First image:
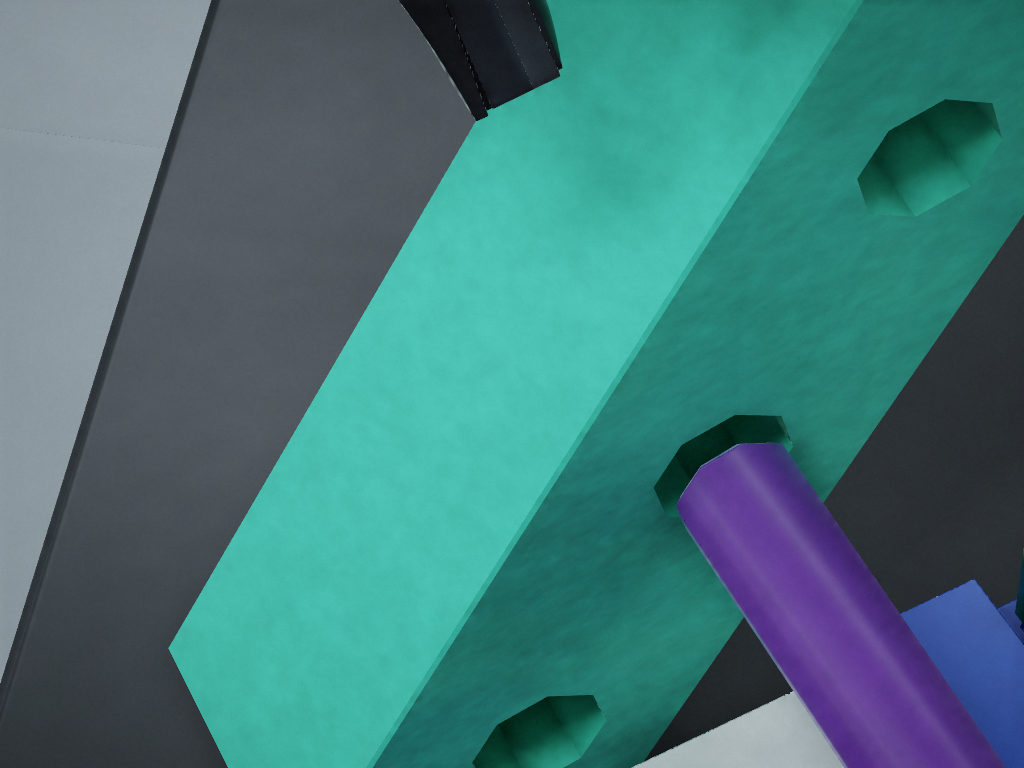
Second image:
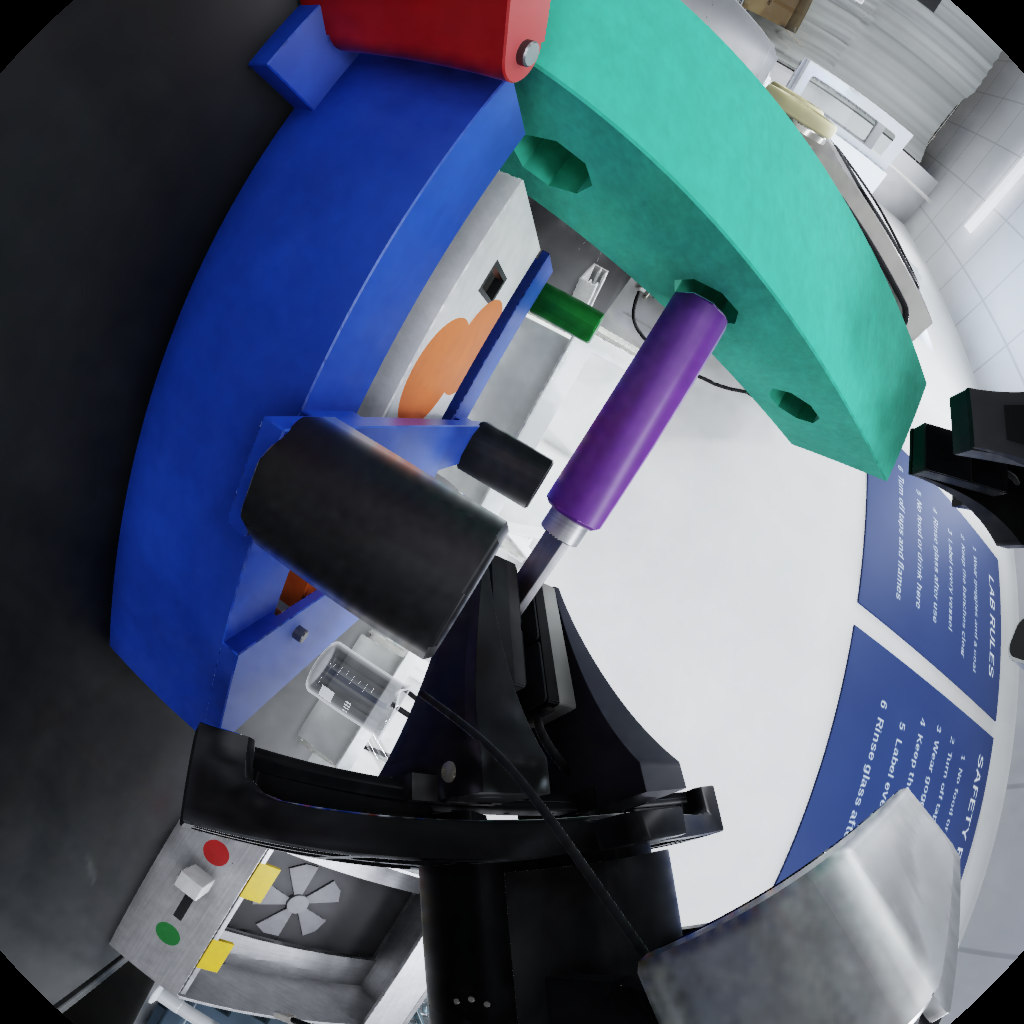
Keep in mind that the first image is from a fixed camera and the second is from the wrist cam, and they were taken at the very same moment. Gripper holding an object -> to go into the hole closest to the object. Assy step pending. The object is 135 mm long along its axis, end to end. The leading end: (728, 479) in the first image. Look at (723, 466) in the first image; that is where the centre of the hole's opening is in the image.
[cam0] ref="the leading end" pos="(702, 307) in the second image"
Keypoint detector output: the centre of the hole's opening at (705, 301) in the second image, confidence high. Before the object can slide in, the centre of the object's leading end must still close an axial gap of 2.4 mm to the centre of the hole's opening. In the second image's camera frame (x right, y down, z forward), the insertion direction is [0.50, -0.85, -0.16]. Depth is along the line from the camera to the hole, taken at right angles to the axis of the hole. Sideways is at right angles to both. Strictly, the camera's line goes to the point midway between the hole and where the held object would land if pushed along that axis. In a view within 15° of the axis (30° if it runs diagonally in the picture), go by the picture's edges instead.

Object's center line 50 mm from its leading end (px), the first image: (902, 736)
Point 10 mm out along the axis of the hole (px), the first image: (754, 516)
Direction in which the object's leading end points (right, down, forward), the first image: [-0.46, -0.71, 0.54]
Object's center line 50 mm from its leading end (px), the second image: (618, 443)
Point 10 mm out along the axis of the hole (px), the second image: (691, 327)
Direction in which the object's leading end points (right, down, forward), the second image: [0.52, -0.83, -0.21]
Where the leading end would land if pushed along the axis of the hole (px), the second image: (706, 301)
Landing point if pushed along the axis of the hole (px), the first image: (721, 467)
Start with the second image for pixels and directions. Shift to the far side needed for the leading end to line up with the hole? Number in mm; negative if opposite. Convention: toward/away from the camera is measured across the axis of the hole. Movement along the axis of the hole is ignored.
0.4
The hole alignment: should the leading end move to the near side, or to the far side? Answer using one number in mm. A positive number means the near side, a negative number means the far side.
-0.4
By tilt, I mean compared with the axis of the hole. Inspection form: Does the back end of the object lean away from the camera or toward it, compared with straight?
The back end leans 2° away from the camera.
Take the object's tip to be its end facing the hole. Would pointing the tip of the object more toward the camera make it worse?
Yes
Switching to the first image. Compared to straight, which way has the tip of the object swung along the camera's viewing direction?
Toward the camera
